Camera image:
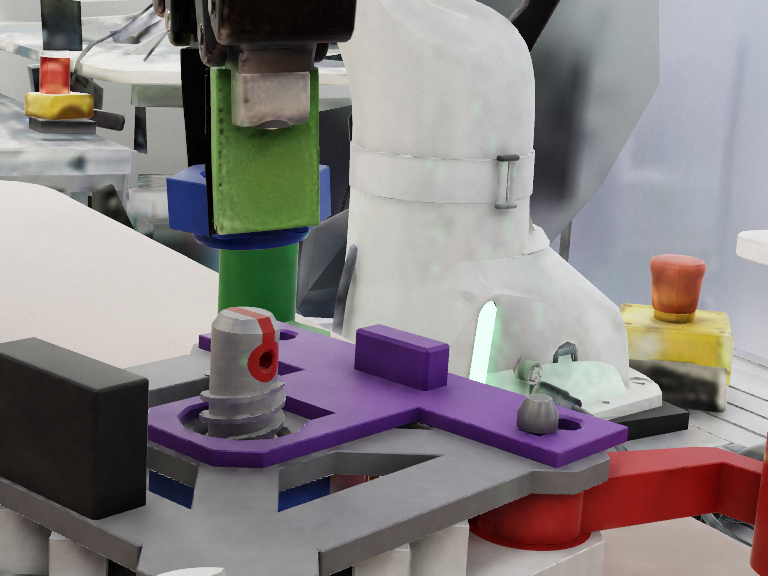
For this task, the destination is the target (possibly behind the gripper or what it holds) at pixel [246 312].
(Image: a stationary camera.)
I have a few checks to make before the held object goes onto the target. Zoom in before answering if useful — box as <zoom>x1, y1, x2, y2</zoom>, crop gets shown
<zoom>110, 180, 310, 380</zoom>
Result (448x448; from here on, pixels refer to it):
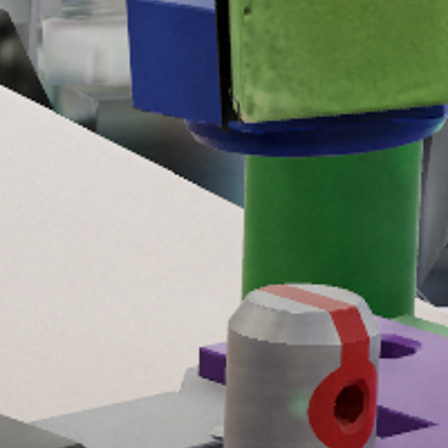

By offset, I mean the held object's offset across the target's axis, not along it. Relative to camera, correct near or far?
Near

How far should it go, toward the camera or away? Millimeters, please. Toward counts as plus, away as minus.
+9 mm

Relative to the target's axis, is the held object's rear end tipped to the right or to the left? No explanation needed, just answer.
left

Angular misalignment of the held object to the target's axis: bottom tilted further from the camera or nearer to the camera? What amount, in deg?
further, 1°
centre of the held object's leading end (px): (318,130)
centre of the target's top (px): (305,297)
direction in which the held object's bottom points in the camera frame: [0.03, 0.97, 0.25]
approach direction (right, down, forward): [-0.06, 0.97, 0.23]
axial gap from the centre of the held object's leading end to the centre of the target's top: 16 mm
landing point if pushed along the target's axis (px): (312,276)
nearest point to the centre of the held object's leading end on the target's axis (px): (311,147)
